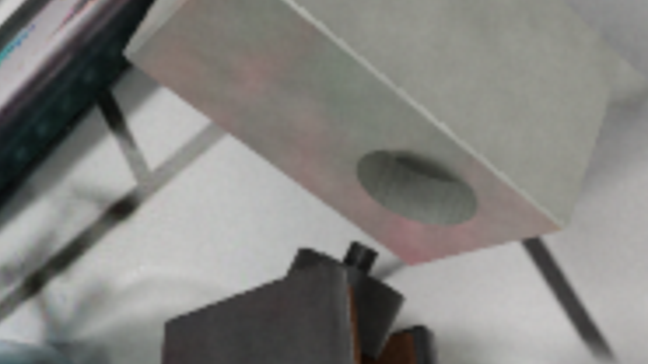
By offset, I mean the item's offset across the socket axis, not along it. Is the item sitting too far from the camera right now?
Yes
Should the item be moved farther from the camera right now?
No
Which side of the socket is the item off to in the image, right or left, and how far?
Left, 3 mm
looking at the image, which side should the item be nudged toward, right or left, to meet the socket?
right
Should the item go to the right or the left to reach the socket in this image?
The right
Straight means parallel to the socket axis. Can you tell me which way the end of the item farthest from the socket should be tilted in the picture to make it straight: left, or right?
Right
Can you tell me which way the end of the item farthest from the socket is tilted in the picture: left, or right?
Left
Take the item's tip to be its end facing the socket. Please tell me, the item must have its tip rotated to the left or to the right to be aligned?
To the left.
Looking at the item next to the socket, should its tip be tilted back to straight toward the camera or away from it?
Its tip should be tilted back away from the camera.
